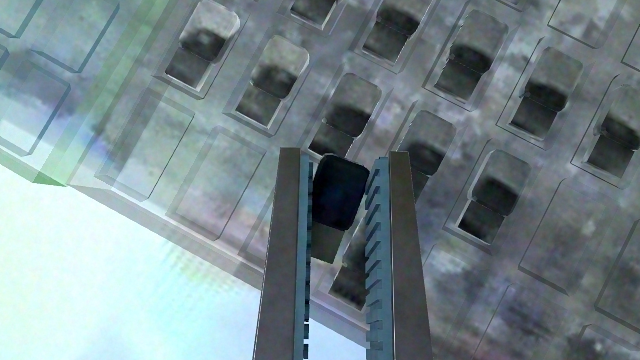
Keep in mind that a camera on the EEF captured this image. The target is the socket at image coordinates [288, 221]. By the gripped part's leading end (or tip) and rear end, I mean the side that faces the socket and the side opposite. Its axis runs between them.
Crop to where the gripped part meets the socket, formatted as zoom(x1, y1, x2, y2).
zoom(210, 60, 490, 340)
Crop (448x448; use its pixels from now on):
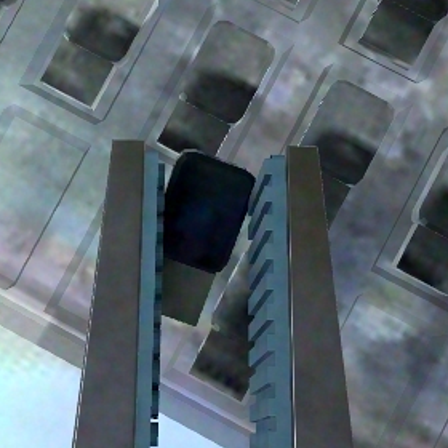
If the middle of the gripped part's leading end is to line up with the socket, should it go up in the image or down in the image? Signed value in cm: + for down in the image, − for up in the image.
0.48
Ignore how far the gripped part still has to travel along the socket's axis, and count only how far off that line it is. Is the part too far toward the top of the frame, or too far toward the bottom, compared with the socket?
Too far toward the top
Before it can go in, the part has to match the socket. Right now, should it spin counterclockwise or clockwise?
clockwise
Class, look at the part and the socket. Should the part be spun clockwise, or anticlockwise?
clockwise
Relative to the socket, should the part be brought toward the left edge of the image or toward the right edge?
It should be brought toward the left edge.
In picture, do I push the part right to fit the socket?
No
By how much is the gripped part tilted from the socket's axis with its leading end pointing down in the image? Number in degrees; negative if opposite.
-13
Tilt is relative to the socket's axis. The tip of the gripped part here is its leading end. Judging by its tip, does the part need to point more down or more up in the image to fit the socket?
down
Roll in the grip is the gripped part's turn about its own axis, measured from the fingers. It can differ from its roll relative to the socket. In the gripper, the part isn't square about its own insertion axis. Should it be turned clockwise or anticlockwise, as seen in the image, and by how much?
anticlockwise, 18°
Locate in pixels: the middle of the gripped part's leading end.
(191, 232)
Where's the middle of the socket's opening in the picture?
(126, 258)
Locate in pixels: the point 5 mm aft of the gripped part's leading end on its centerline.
(192, 238)
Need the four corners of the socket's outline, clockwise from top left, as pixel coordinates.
(124, 162), (208, 206), (128, 357), (43, 311)
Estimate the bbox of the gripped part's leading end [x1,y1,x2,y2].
[135, 148, 252, 316]
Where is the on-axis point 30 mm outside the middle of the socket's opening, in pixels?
(111, 260)
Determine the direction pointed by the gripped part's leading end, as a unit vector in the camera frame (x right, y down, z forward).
[-0.01, -0.15, 0.99]
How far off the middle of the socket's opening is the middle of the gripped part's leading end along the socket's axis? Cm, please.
Unclear from nearly end-on: about 0.50 to 2.30 cm. A look from the side would settle it.
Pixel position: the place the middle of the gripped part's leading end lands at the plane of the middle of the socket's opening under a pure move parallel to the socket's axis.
(191, 235)
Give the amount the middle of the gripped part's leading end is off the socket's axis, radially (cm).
1.42 cm
